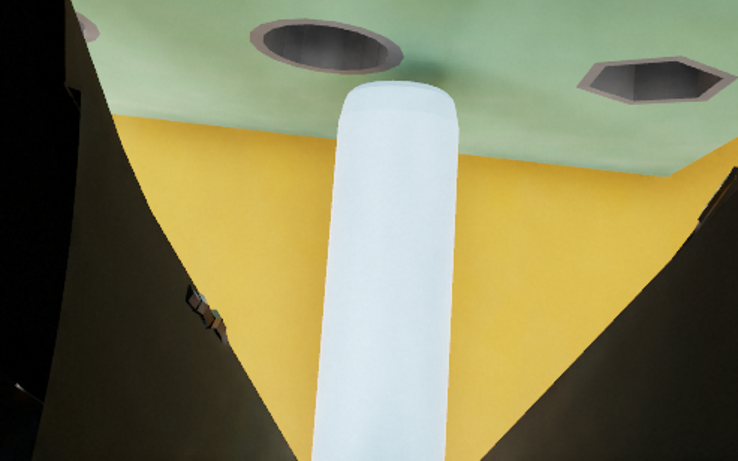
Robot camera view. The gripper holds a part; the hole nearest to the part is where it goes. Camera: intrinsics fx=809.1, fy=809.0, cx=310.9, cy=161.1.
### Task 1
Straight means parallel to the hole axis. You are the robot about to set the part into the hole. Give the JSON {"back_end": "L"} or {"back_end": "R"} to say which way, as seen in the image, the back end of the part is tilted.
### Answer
{"back_end": "R"}

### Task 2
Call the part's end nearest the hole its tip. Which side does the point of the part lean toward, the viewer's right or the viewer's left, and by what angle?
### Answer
The viewer's left, 3°

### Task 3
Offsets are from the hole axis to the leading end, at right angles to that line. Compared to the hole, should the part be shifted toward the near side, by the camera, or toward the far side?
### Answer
Toward the near side, 2 mm.

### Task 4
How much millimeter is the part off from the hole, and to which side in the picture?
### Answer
9 mm to the right

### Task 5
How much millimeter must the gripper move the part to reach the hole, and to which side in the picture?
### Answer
9 mm to the left

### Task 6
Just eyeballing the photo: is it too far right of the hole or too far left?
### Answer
It's too far right.
